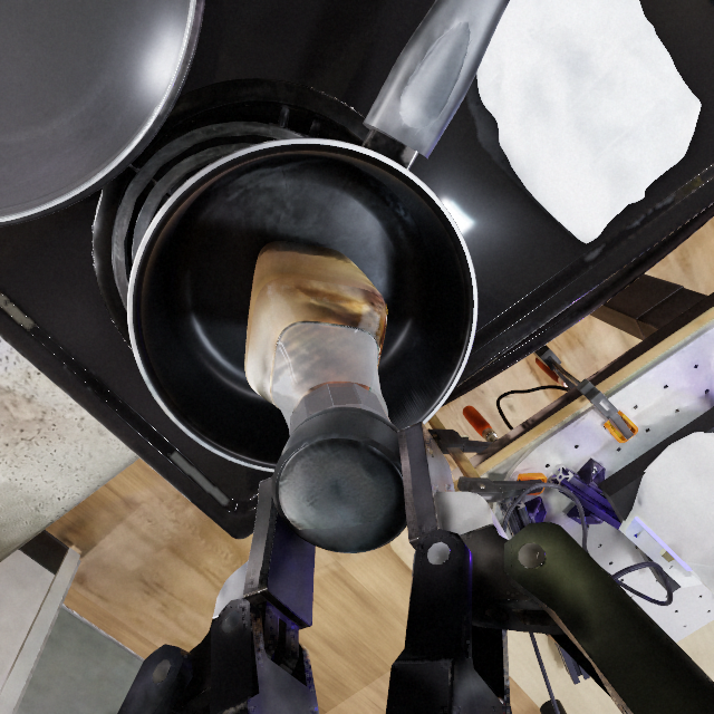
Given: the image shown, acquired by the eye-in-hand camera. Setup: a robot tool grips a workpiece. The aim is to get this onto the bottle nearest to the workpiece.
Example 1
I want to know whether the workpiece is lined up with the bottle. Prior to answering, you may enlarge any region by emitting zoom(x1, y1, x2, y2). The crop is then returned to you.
zoom(250, 300, 480, 530)
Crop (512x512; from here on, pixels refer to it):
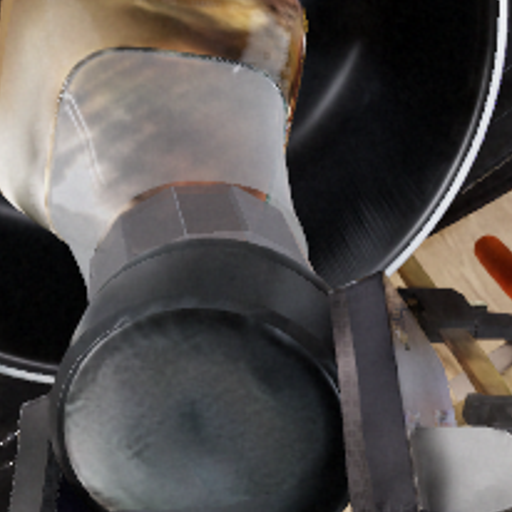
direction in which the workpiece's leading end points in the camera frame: [0.11, -0.29, 0.95]
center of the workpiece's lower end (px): (221, 363)
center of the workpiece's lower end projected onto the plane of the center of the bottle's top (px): (214, 338)
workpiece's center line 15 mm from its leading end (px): (206, 421)

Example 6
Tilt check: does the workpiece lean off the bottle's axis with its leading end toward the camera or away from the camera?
away

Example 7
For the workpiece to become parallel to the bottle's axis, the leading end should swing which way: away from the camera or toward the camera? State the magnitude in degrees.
toward, 8°
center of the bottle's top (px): (213, 338)

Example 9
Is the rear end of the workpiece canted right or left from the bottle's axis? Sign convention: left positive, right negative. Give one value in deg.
15

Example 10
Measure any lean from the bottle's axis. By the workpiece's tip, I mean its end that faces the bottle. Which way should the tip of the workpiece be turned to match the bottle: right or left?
Left
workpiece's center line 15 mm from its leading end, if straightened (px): (240, 429)

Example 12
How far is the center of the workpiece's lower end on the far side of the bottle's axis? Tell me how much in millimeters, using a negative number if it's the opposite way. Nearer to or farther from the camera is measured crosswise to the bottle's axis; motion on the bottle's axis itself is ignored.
0.1
